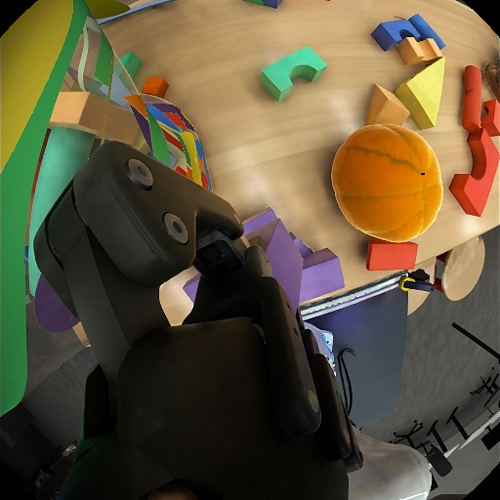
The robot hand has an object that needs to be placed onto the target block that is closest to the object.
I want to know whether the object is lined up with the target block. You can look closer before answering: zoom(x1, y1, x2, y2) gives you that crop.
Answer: zoom(170, 150, 340, 320)
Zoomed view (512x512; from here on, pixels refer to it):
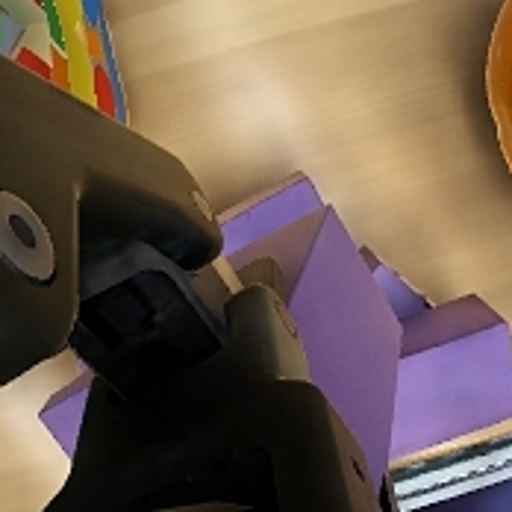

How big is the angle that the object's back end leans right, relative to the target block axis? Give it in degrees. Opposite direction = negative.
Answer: -14

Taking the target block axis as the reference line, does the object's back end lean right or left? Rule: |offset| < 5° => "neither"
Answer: left

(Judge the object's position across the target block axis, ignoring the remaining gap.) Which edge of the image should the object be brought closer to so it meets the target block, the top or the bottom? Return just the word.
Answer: bottom

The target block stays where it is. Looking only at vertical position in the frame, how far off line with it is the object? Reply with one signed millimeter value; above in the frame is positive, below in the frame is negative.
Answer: +2.8 mm

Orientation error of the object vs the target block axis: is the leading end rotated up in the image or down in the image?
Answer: up

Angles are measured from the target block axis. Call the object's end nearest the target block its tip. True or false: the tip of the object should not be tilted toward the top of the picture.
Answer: True
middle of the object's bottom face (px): (239, 325)
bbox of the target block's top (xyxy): [131, 174, 356, 356]
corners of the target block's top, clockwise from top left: (131, 273), (308, 174), (356, 263), (183, 356)
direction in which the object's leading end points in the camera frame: [0.25, -0.43, 0.87]
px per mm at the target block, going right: 2.7

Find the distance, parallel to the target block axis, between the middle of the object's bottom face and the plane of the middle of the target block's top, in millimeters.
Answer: Hard to tell from nearly end-on: roughly 67 to 93 mm. A look from the side would help.
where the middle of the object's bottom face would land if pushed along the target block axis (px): (242, 261)
